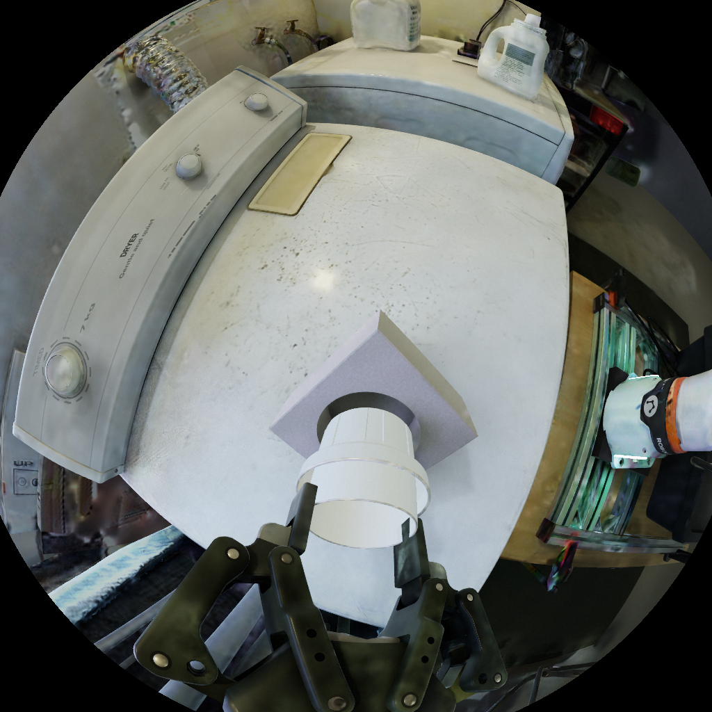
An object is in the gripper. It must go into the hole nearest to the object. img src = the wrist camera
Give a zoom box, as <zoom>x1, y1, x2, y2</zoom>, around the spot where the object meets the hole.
<zoom>240, 360, 470, 590</zoom>
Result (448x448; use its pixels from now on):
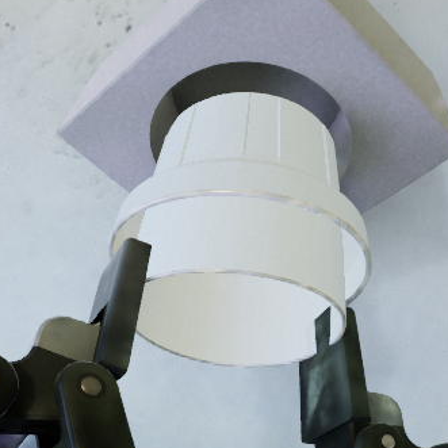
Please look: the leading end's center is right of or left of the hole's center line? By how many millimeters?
right, 0.3 mm
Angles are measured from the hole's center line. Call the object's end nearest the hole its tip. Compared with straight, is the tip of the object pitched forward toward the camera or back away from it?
The tip is pitched forward toward the camera.
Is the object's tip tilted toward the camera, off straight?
Yes.
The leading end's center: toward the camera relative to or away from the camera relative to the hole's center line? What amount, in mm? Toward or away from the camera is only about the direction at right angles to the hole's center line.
toward, 3.5 mm
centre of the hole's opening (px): (249, 149)
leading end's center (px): (249, 156)
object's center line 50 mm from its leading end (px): (237, 281)
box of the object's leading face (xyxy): [165, 90, 334, 209]
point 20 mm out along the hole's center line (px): (244, 187)
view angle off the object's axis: 45°
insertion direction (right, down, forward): [0.12, -0.37, 0.92]
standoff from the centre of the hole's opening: 7.8 mm
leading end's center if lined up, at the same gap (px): (247, 163)
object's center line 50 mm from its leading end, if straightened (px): (234, 271)
